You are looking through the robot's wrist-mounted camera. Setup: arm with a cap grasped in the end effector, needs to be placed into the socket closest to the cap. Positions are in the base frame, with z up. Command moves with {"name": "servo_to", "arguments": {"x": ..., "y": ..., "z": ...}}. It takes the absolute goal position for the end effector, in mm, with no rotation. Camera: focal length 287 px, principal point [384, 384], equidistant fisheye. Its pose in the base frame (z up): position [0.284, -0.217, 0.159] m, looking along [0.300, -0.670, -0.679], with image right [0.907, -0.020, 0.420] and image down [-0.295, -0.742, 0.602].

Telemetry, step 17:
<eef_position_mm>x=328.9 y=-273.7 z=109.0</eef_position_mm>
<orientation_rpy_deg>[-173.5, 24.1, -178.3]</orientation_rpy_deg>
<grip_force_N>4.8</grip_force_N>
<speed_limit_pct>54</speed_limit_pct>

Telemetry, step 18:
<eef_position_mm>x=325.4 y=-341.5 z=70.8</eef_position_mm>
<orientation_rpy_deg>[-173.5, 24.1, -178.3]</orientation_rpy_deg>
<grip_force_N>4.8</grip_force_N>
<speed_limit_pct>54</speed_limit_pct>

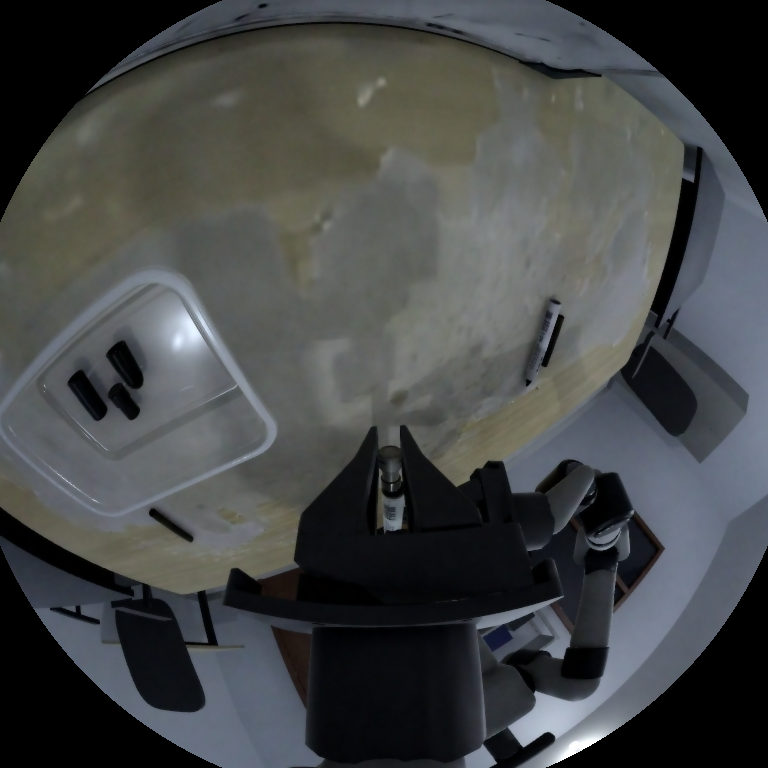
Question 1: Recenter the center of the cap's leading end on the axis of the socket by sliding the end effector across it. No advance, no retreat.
{"name": "servo_to", "arguments": {"x": 327.0, "y": -341.5, "z": 71.1}}

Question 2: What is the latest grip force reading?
4.8 N

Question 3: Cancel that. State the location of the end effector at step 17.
x=328.9 y=-273.7 z=109.0

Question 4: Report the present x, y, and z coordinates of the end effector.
x=325.4 y=-341.5 z=70.8
